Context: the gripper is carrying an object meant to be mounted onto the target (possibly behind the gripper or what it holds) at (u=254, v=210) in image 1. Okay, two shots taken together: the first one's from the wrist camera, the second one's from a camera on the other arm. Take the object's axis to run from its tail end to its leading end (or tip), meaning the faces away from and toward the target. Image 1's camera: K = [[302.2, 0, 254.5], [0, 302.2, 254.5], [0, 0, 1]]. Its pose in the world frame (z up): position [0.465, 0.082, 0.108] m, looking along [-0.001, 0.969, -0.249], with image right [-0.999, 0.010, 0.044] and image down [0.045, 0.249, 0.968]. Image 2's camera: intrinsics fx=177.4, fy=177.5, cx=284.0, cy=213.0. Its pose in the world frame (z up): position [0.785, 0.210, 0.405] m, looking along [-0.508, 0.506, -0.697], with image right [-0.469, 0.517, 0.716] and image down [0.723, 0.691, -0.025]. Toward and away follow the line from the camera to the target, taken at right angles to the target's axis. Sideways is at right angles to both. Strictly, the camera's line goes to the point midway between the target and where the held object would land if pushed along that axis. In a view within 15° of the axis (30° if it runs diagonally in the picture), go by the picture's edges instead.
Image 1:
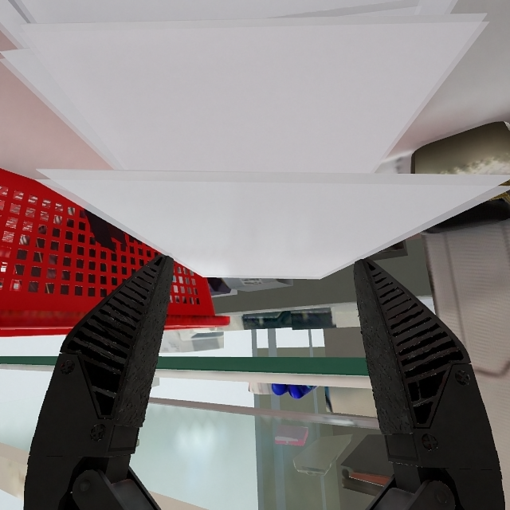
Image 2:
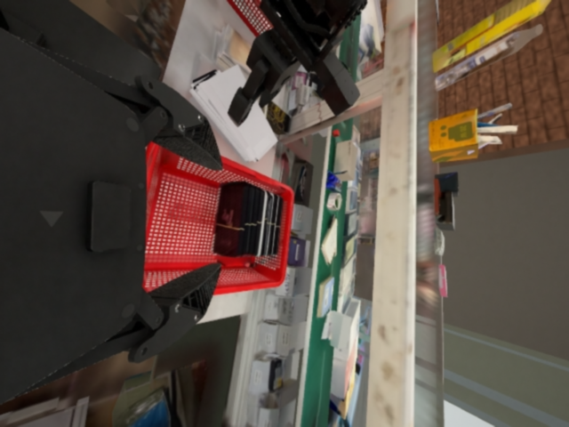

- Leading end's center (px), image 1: (263, 255)
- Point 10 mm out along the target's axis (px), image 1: (255, 231)
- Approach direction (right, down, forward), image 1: [-0.04, -0.97, 0.25]
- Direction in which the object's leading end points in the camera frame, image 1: [0.02, -0.98, 0.17]
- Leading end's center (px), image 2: (248, 115)
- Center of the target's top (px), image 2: (241, 117)
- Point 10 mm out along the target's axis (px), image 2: (243, 115)
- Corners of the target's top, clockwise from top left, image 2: (198, 83), (228, 70), (271, 142), (252, 160)
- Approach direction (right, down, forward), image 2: [-0.72, 0.02, 0.70]
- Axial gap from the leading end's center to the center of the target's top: 20.1 mm
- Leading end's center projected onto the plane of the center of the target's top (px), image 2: (243, 119)
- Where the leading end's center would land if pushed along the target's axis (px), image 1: (261, 215)
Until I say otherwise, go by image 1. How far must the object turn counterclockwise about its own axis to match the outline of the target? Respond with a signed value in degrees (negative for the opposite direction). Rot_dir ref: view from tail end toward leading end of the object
-1
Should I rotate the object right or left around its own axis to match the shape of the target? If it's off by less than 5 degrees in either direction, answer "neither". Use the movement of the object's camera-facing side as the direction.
neither
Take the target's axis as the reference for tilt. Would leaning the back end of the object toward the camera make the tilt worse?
No
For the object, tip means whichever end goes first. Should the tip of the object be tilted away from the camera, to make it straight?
Yes
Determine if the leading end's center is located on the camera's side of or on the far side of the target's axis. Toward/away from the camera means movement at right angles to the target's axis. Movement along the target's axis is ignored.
Far side
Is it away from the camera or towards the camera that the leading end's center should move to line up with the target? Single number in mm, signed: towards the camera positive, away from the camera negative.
5.8
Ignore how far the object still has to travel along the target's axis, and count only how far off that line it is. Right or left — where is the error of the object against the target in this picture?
Right
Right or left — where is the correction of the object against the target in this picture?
Left
